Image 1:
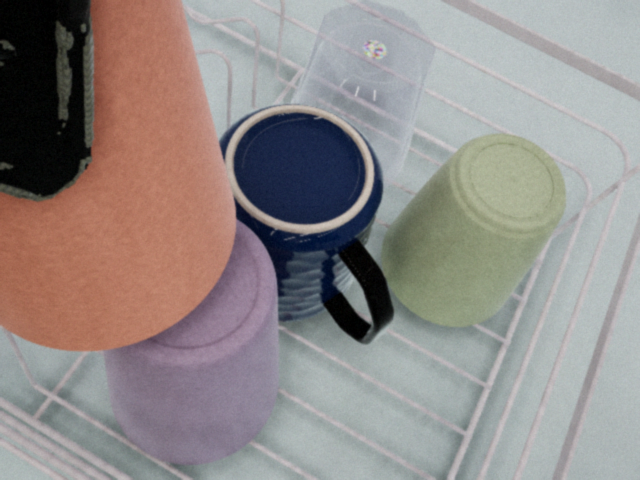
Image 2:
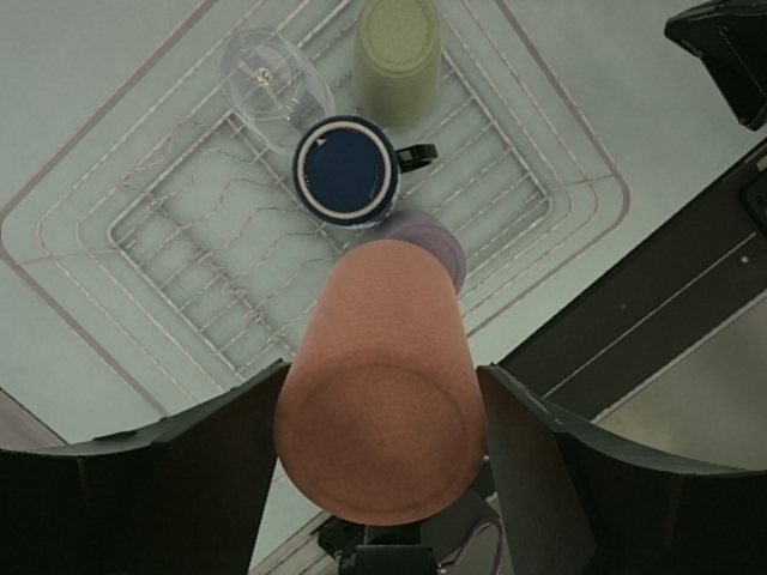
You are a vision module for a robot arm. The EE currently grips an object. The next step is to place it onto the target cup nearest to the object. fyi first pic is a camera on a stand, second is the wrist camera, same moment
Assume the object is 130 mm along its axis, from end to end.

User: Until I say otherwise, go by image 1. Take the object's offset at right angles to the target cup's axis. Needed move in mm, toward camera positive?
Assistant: 21 mm
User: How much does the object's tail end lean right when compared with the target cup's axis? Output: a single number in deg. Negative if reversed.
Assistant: -4.3
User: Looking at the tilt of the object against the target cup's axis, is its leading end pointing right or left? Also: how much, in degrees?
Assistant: right, 4.3°
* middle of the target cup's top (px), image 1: [188, 280]
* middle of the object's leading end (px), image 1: [102, 223]
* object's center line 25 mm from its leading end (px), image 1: [83, 183]
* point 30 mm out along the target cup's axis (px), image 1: [186, 241]
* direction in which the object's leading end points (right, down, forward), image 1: [-0.07, 0.44, 0.89]
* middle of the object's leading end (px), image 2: [388, 306]
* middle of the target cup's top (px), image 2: [422, 270]
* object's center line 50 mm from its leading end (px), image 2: [386, 337]
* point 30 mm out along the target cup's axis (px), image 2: [427, 277]
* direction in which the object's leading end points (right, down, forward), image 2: [0.03, -0.26, 0.96]
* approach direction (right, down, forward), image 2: [0.01, -0.19, 0.98]
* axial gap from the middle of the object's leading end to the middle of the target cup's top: 13 mm
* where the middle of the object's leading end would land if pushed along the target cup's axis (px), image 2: [388, 302]
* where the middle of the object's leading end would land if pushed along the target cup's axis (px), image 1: [108, 240]
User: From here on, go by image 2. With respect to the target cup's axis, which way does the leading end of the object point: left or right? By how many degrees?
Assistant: right, 1.3°
